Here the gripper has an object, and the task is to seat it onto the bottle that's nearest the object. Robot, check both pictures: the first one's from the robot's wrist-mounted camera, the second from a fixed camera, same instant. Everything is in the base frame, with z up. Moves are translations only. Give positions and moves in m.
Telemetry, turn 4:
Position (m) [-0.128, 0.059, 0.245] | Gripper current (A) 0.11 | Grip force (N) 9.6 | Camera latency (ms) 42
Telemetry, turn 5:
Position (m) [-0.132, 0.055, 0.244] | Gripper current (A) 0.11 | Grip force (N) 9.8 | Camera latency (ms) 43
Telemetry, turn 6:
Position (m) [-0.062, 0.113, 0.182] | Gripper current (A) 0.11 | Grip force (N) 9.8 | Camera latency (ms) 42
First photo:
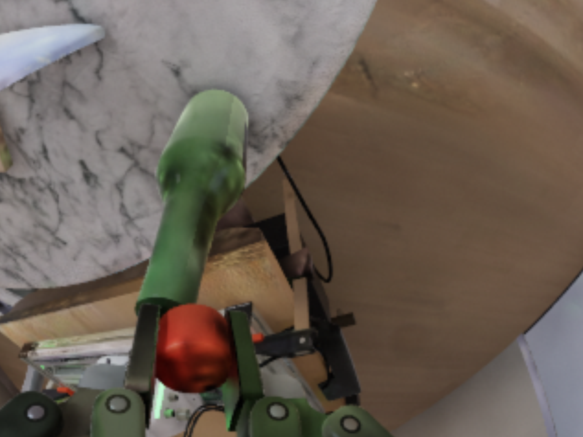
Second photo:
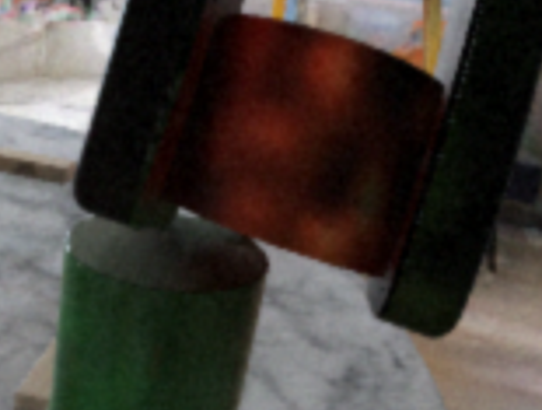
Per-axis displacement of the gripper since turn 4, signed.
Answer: [0.066, 0.054, -0.063]

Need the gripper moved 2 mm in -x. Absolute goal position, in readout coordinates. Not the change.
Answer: [-0.064, 0.113, 0.182]

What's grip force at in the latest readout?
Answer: 9.8 N

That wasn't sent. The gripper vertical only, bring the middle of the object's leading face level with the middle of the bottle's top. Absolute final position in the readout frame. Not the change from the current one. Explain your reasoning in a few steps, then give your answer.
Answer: Now at [-0.062, 0.113, 0.182]
Move by [0.000, 0.000, -0.004]
x: -0.062 + 0.000 = -0.062
y: 0.113 + 0.000 = 0.113
z: 0.182 - 0.004 = 0.178
So: [-0.062, 0.113, 0.178]
